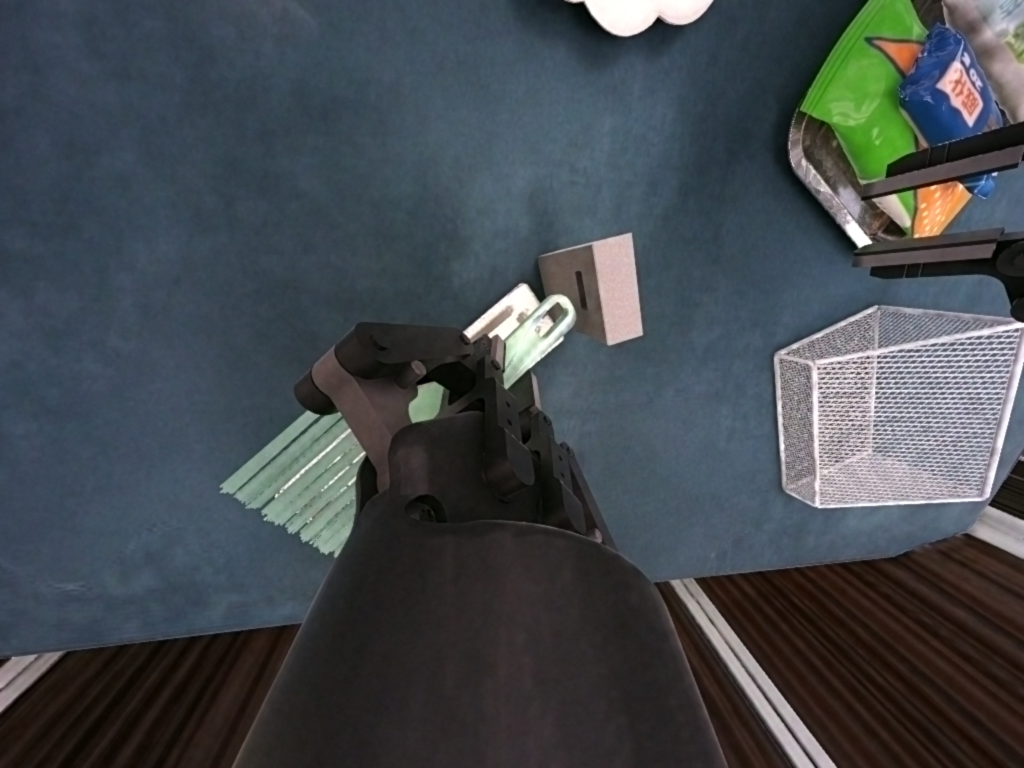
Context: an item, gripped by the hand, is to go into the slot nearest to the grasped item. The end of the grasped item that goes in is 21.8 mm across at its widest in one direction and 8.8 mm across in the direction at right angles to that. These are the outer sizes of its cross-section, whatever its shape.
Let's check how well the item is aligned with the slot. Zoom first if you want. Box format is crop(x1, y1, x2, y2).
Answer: crop(450, 210, 610, 370)
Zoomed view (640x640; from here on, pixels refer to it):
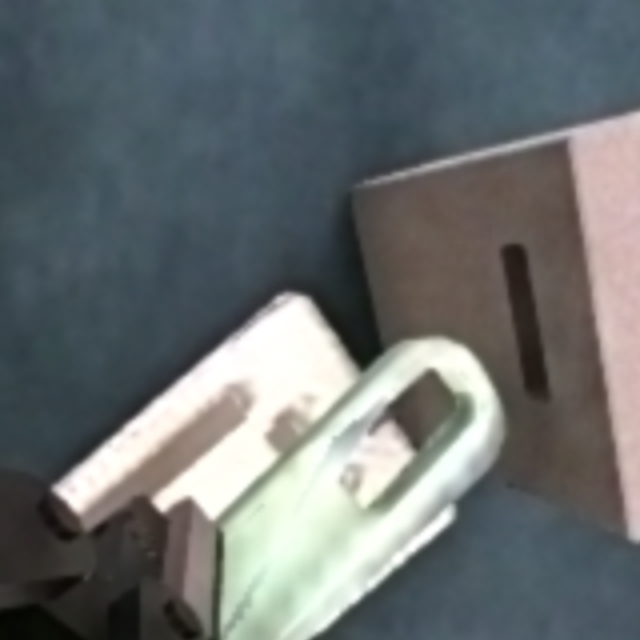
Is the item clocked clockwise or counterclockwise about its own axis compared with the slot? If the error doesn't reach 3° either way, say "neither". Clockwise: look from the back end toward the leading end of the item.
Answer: neither
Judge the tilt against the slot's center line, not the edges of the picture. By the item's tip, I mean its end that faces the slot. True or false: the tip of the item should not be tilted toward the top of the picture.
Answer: True
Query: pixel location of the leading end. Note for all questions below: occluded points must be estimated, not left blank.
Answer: [475, 371]
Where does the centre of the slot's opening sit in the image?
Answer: [525, 324]
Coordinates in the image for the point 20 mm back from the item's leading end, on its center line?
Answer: [376, 465]
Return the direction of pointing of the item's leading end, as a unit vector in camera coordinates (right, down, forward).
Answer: [0.72, -0.69, 0.05]
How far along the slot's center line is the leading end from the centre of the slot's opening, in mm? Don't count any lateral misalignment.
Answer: 9 mm
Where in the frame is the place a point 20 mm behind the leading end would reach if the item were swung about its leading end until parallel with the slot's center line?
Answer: [345, 410]
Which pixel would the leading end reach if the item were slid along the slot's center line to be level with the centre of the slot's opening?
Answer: [534, 353]
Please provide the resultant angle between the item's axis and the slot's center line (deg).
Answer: 26
